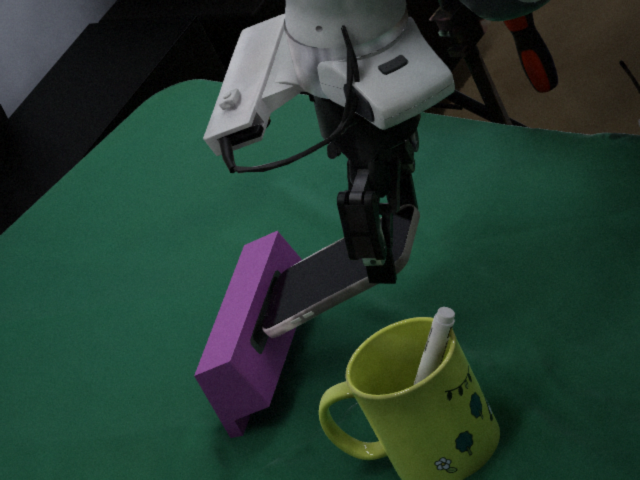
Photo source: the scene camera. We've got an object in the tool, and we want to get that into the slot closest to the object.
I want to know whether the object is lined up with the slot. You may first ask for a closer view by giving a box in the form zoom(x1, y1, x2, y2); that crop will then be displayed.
zoom(160, 80, 470, 390)
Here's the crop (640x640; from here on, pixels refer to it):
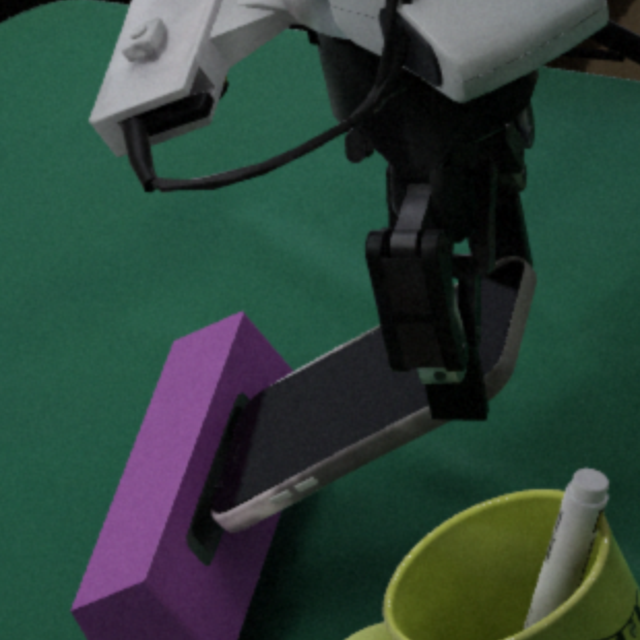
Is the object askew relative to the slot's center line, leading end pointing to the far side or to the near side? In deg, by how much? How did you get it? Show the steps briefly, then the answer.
If it were straight, the object would be seen about 57° from end-on
It's seen about 54° from end-on
Its tail end leans 57 - 54 = 3° to the near side, so its leading end points to the far side
Final answer: 3° to the far side
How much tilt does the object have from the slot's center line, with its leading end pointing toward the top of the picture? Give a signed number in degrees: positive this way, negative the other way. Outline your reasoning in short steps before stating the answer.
Leading end at (232,470)
50 mm back along its center line: (326,420)
If it were straight, that would be at (333,427)
The difference has a component of 8.8 px toward the top of the picture
At about 2.62 px/mm, that's 8.8 / 2.62 = 3.4 mm
Its tail end leans asin(3.4 / 50) = 4° that way, so its leading end points toward the bottom of the picture
Final answer: -4
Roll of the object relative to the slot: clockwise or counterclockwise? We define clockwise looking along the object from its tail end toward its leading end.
Counterclockwise
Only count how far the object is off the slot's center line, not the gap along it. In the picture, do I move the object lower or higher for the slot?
Move it lower in the picture.
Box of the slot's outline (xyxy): [193, 407, 255, 550]
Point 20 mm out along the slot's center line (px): (265,461)
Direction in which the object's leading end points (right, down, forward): [-0.73, 0.39, 0.56]
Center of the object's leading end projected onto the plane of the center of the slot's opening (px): (226,472)
